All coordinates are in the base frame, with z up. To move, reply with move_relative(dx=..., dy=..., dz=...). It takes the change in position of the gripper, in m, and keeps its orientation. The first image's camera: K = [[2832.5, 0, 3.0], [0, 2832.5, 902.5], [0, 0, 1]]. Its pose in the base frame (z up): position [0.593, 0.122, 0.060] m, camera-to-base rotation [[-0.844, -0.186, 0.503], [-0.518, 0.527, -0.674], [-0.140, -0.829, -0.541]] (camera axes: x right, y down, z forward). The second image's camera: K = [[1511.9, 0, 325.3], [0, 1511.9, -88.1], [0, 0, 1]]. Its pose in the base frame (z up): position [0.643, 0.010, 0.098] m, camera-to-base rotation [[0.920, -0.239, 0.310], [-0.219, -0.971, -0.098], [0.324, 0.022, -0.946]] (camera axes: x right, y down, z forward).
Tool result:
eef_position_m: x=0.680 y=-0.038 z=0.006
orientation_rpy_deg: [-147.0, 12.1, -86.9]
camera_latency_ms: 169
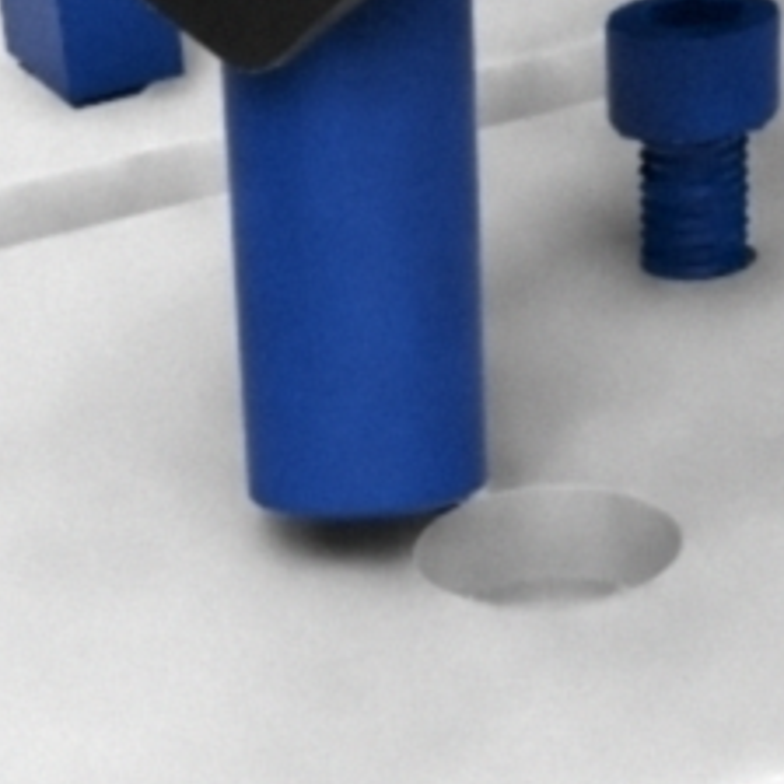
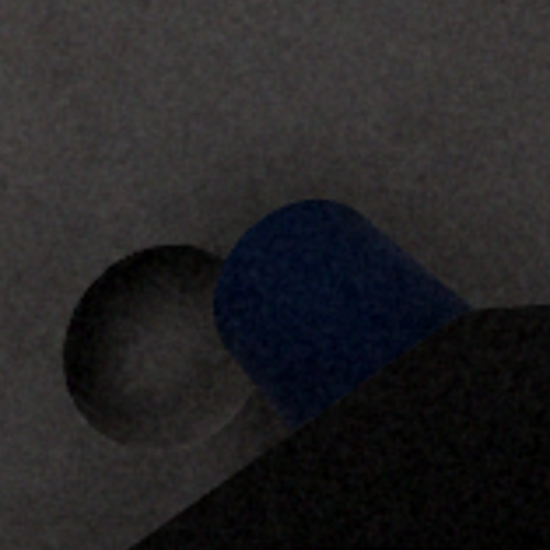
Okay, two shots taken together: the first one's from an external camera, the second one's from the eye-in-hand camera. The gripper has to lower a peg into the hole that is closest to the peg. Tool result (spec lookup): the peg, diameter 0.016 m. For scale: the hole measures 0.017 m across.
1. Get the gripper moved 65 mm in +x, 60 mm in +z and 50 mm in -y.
move_relative(dx=0.065, dy=-0.050, dz=0.060)

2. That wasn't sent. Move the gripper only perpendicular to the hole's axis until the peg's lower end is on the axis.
move_relative(dx=-0.012, dy=-0.003, dz=0.000)
